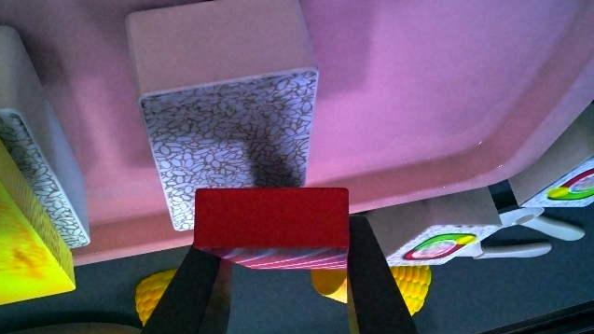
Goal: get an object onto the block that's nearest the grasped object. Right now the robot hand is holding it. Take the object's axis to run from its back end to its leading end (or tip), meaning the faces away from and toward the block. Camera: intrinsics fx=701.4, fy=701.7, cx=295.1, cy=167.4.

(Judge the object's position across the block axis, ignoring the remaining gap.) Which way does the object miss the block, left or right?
right

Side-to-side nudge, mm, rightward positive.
-9 mm

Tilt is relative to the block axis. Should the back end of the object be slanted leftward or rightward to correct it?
It should be slanted rightward.

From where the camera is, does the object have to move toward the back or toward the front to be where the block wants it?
back

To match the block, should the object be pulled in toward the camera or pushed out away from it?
Pushed out

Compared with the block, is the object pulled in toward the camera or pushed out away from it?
Pulled in

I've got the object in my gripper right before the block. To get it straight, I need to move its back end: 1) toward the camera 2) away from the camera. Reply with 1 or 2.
1

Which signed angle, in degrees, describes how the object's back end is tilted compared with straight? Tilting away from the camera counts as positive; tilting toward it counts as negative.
+16°

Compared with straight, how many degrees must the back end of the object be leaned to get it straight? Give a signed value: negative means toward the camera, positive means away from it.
-16°
